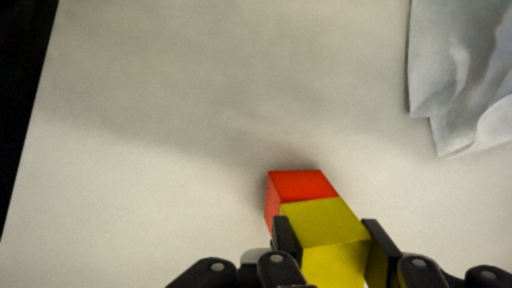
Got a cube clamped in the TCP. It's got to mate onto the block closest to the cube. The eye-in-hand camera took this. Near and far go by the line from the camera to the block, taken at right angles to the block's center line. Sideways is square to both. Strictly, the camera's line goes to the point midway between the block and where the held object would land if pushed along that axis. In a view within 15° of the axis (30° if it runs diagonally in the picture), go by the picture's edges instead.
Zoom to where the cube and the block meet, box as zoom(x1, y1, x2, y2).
zoom(260, 128, 420, 288)
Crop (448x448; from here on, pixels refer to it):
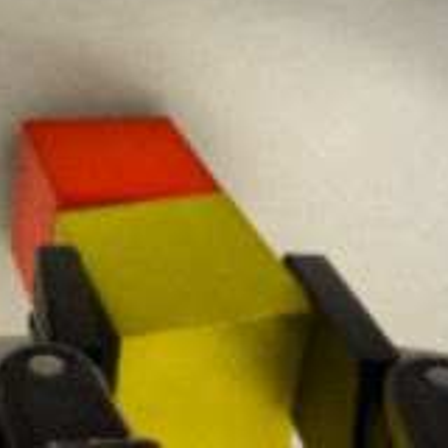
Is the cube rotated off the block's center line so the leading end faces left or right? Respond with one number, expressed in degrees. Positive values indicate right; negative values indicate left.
-1
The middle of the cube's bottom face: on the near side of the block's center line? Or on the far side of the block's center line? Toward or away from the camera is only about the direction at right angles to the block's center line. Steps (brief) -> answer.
Leading end at x=135, y=276, block at x=136, y=273
Gap along the axis ≈ 3.8 mm
Pushed straight on, it lands at x=128, y=263
Its miss has a component of 12.7 px to the near side
Scale that way ≈ 4.67 px/mm
Offset = 12.7 / 4.67 = 2.7 mm
Answer: near side
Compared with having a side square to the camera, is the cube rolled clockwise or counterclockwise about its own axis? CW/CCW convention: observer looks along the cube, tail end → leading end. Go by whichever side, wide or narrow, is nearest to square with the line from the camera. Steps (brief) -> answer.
Across its leading end, its midline runs from x=50, y=288 to x=216, y=264
Square to the camera, that would run from x=58, y=319 to x=212, y=232
So it's rolled about 28° clockwise
Answer: clockwise
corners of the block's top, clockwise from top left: x=60, y=201, x=231, y=193, x=206, y=337, x=44, y=349
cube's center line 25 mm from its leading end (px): x=195, y=382
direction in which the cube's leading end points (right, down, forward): [-0.24, -0.43, 0.87]
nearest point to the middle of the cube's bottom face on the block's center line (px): x=143, y=286
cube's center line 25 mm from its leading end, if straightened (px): x=189, y=376
